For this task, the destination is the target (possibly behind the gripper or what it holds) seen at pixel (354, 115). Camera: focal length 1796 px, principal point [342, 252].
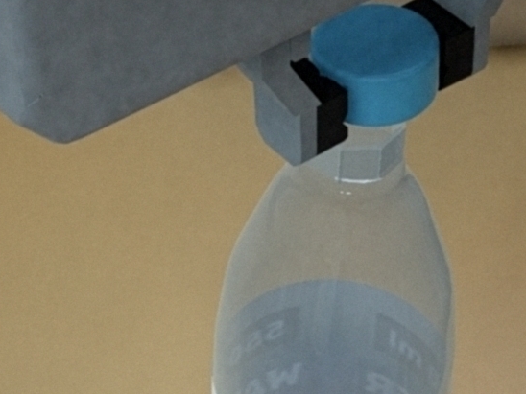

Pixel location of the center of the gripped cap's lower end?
[374, 89]
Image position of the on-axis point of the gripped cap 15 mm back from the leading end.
[373, 38]
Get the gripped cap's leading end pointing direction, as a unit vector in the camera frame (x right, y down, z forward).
[0.02, 0.73, 0.68]
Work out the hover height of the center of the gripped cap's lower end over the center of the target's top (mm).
3 mm
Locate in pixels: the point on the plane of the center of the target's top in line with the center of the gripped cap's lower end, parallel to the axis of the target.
[373, 99]
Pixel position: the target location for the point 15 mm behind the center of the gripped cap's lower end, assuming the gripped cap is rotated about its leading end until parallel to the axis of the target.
[378, 42]
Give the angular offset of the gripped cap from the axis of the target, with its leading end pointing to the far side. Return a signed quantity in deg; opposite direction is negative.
-4
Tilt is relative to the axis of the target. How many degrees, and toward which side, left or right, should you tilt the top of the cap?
5 degrees, right
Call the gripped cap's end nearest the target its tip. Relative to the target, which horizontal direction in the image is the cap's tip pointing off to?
Right
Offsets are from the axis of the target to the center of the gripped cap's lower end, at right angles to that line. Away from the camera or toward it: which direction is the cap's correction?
Toward the camera.
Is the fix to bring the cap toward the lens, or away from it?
Toward the lens, 6 mm.
